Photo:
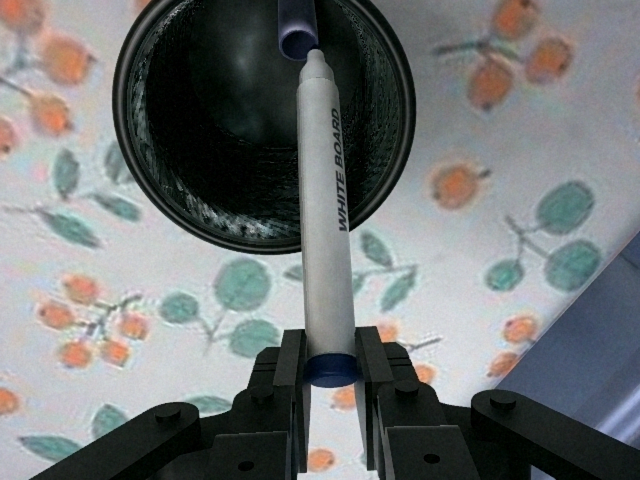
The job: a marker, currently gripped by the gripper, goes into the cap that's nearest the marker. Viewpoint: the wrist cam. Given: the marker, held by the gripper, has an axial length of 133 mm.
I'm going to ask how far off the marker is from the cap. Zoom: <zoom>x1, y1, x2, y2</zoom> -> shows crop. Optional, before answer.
<zoom>270, 0, 380, 110</zoom>
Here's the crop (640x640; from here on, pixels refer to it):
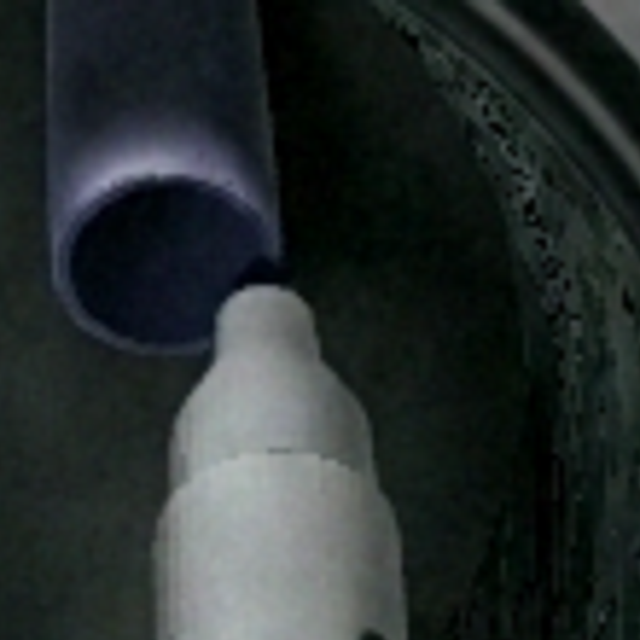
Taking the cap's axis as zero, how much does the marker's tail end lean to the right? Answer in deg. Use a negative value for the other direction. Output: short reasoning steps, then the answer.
Leading end at [261, 264]
30 mm back along its center line: [278, 588]
If it were straight, that would be at [289, 596]
The difference has a component of 10.4 px to the left
At about 16.03 px/mm, that's 10.4 / 16.03 = 0.6 mm
Its tail end leans asin(0.6 / 30) = 1° that way, so its leading end points to the right
So: -1
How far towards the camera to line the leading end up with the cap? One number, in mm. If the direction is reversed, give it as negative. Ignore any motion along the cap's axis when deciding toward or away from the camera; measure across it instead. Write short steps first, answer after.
Leading end at [261, 264], cap at [167, 267]
Gap along the axis ≈ 3.8 mm
Pushed straight in, it lands at [258, 225]
Its miss has a component of 34.8 px nearer to the camera
Scale that way ≈ 11.89 px/mm
Offset = 34.8 / 11.89 = 2.9 mm
So: -2.9
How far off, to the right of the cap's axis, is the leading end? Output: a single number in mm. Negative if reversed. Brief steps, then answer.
Leading end at [261, 264], cap at [167, 267]
Gap along the axis ≈ 3.8 mm
Pushed straight in, it lands at [258, 225]
Its miss has a component of 93.2 px to the right
Scale that way ≈ 14.67 px/mm
Offset = 93.2 / 14.67 = 6.4 mm
So: 6.4
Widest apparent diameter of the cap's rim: 197 px
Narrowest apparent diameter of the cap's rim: 158 px
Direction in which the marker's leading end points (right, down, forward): [-0.04, -0.86, 0.51]
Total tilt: 2 deg
